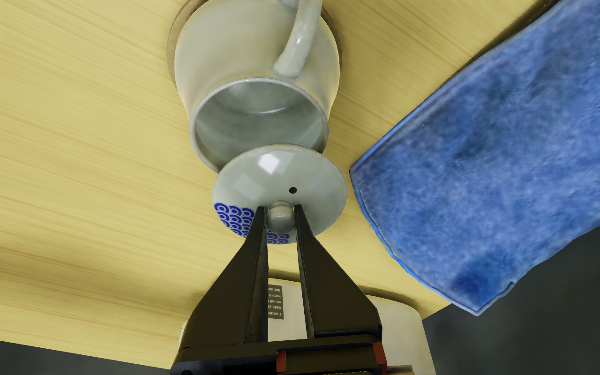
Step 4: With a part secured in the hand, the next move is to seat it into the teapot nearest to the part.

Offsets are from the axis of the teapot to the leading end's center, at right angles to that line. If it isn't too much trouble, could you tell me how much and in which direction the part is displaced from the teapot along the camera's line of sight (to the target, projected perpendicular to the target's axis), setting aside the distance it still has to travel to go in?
27 mm away from the camera
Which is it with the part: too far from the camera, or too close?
Too far from the camera, 27 mm.
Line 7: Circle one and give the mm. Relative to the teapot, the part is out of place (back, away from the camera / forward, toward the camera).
Back, away from the camera, 27 mm
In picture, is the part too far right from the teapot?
Yes
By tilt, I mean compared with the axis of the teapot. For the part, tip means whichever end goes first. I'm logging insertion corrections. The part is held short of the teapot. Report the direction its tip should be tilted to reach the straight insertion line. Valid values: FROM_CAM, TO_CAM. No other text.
TO_CAM
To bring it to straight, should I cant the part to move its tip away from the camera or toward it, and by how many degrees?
Tip toward the camera, 6°
